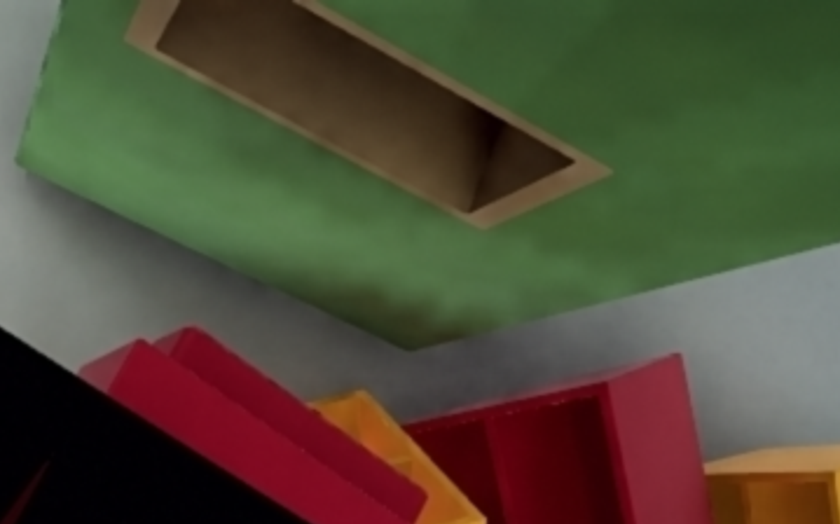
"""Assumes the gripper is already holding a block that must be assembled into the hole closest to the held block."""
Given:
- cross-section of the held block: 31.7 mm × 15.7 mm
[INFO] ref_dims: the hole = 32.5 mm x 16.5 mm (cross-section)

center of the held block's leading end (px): (294, 415)
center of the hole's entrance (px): (356, 102)
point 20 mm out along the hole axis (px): (269, 330)
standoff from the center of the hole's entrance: 25.8 mm
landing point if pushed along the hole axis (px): (406, 123)
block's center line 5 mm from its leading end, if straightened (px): (272, 472)
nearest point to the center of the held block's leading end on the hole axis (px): (243, 395)
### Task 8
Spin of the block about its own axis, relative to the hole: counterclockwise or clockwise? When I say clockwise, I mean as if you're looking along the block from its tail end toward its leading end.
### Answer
clockwise
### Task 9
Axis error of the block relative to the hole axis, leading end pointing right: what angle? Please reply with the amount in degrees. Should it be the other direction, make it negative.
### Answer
7.9
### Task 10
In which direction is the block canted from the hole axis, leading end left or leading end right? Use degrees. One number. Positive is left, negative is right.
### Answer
-7.9
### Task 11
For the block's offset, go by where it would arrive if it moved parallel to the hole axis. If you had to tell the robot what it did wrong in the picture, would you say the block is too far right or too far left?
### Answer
I'd say it's too far right.
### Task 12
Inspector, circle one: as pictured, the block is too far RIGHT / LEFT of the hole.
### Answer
Right
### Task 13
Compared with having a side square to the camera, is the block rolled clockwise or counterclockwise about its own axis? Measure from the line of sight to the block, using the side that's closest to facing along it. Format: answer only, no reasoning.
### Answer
clockwise
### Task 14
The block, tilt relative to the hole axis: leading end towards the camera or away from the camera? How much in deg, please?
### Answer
7.0° away
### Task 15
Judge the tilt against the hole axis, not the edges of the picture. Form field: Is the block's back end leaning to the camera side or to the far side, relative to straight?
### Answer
The back end leans 7.0° to the camera side.
